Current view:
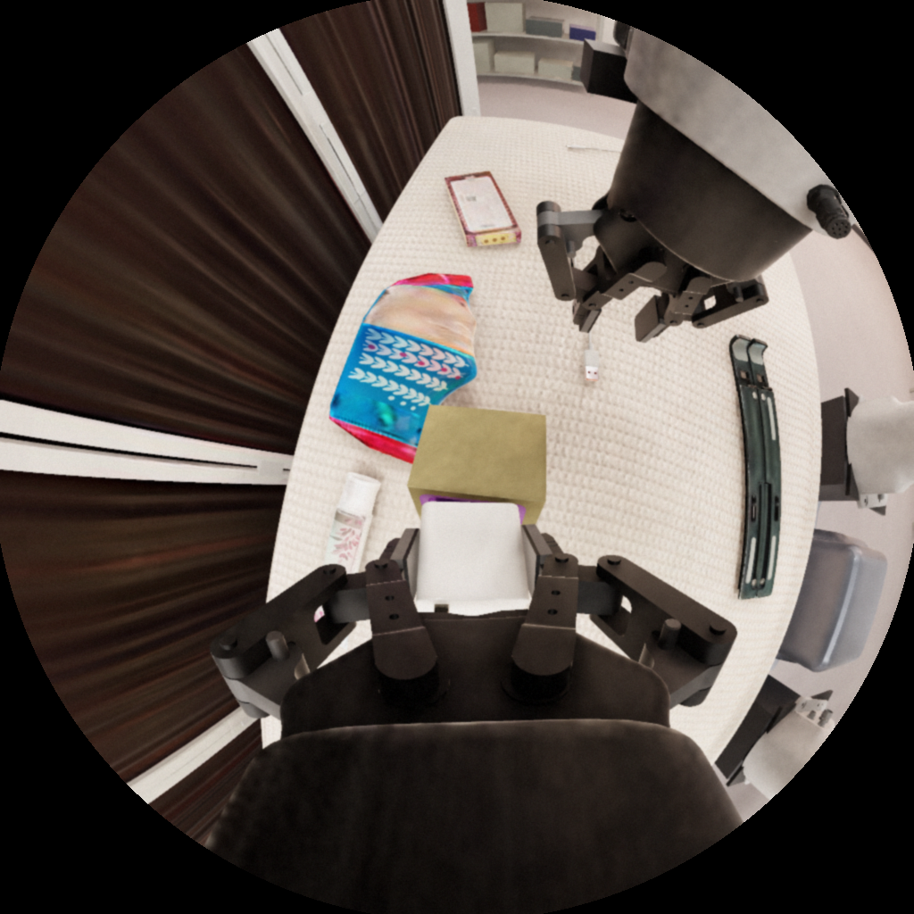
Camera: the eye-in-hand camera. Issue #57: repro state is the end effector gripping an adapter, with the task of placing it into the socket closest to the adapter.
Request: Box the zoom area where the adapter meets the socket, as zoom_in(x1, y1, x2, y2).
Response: zoom_in(330, 370, 590, 630)
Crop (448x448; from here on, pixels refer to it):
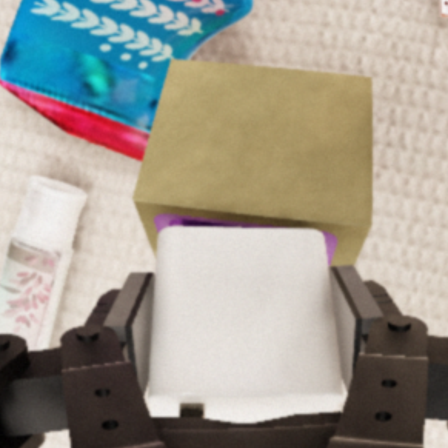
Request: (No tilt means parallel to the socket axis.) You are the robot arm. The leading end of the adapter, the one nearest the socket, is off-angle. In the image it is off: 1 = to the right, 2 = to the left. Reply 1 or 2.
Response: 2
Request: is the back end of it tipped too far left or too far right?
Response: right
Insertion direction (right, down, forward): [0.16, -0.82, 0.55]
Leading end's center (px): [239, 251]
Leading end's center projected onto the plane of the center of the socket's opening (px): [244, 219]
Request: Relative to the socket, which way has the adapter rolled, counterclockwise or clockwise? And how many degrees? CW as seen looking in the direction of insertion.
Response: Clockwise, 5°
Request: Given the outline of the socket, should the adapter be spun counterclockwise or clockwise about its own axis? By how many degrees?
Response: Counterclockwise, 5°
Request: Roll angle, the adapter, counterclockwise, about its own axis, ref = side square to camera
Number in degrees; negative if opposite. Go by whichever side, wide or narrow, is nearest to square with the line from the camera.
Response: -6
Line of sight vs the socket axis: 66°
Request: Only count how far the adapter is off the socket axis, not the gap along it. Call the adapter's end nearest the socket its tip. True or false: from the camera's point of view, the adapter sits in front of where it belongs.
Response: True
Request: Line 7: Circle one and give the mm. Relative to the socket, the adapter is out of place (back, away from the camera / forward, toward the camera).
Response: Forward, toward the camera, 19 mm
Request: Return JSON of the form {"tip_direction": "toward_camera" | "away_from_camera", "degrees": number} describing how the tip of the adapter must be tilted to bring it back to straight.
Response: {"tip_direction": "toward_camera", "degrees": 9}
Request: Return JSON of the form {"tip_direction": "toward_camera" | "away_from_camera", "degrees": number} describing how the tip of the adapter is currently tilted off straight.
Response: {"tip_direction": "away_from_camera", "degrees": 9}
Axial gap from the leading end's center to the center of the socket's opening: 11 mm
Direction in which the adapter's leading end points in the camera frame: [0.00, -0.74, 0.68]
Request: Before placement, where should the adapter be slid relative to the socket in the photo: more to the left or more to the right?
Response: It should be slid more to the right.
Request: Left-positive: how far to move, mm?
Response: -1 mm
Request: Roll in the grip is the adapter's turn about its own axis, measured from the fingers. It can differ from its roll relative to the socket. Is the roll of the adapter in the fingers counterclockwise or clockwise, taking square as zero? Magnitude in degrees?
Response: Clockwise, 6°
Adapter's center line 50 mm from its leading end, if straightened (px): [213, 416]
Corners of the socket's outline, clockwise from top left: [166, 216], [324, 234], [315, 268], [177, 252]
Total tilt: 13°
